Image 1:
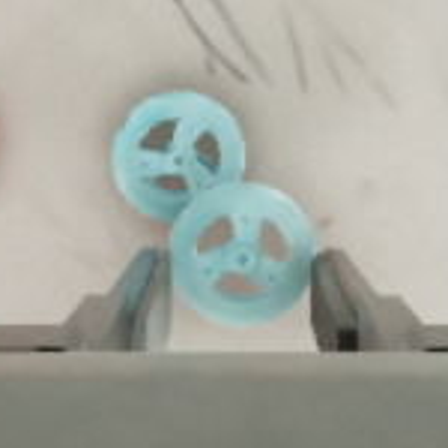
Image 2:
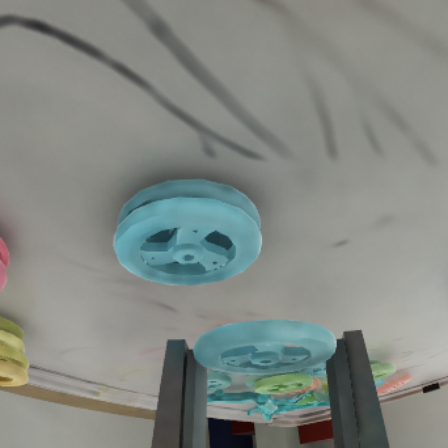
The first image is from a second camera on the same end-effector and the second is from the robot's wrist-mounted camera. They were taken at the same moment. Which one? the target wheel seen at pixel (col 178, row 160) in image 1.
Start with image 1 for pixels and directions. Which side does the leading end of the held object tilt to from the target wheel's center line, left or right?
Right
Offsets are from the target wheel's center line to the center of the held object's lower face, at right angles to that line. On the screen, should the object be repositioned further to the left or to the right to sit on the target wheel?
It should be repositioned further to the left.
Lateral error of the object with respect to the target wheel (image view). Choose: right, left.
Right
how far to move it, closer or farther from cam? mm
closer, 15.3 mm
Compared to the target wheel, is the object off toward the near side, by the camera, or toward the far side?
Toward the far side, 15.3 mm.
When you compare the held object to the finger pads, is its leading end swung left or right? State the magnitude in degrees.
Unclear from this view: somewhere between 26° left and 4° right. A closer look or another angle would help.
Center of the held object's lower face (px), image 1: (241, 248)
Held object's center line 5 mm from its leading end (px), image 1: (241, 259)
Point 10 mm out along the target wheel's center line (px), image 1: (177, 175)
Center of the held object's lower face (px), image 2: (264, 339)
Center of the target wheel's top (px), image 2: (187, 257)
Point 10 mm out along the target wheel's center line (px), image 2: (189, 302)
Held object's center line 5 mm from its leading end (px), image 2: (265, 361)
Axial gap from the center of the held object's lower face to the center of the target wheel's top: 0.0144 m
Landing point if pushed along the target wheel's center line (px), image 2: (257, 281)
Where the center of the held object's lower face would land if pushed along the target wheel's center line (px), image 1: (237, 221)
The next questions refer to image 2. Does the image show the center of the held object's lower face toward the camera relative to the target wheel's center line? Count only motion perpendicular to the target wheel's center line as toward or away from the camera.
No
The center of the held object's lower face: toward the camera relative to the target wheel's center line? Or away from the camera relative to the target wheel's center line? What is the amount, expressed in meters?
Away, 0.0135 m
